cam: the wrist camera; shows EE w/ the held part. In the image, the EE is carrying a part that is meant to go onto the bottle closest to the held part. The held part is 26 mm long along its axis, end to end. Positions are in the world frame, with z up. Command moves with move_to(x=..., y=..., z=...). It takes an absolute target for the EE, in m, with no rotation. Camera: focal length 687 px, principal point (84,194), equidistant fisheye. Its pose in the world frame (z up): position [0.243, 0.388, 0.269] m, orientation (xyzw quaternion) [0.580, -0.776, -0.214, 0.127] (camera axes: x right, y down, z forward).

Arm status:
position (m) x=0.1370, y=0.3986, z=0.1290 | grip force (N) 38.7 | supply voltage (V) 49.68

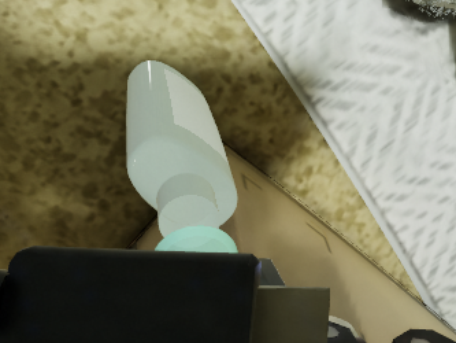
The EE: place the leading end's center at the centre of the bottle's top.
move_to(x=0.1372, y=0.3986, z=0.1112)

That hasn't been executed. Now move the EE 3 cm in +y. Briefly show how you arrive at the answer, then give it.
Now at x=0.1370, y=0.3986, z=0.1290
Move by x=0.0000, y=0.0300, z=0.0000
x: 0.1370 + 0.0000 = 0.1370
y: 0.3986 + 0.0300 = 0.4286
z: 0.1290 + 0.0000 = 0.1290
Final answer: move_to(x=0.1370, y=0.4286, z=0.1290)
